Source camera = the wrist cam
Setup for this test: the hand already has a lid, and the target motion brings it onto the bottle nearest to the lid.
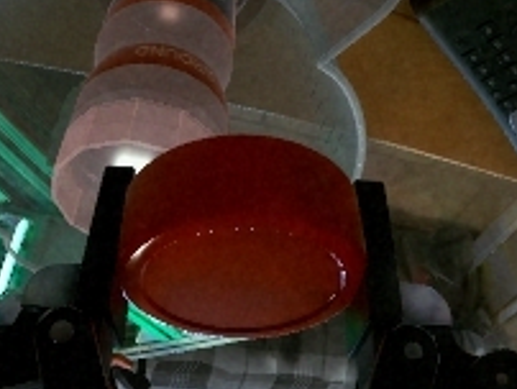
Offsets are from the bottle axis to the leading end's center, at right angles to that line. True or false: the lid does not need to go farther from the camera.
False

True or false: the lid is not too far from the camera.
True

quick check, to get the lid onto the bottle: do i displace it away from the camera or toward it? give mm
away from the camera, 17.7 mm

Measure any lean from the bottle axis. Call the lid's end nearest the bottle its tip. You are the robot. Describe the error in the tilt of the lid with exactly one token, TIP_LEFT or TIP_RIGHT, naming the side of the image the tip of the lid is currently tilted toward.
TIP_LEFT

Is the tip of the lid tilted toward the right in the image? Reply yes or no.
no

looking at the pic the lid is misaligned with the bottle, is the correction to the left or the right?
to the left
